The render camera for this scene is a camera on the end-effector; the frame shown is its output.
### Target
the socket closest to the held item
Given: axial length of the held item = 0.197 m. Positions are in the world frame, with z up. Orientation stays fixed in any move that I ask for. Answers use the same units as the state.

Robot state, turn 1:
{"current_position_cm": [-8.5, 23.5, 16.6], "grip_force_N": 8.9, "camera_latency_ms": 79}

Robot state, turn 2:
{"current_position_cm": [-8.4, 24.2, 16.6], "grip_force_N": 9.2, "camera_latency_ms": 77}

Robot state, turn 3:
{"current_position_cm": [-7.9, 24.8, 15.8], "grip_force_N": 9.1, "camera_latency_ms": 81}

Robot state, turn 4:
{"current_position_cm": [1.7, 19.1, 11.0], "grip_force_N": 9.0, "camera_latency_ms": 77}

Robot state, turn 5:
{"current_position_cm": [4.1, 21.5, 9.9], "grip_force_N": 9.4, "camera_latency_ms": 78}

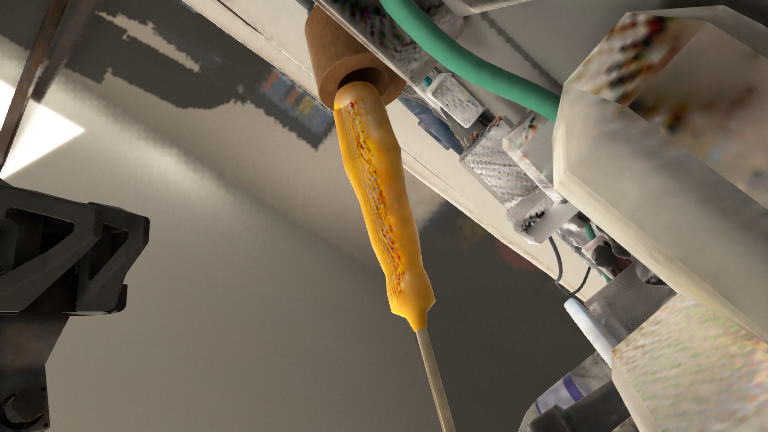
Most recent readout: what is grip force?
9.4 N

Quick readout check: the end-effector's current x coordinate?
4.1
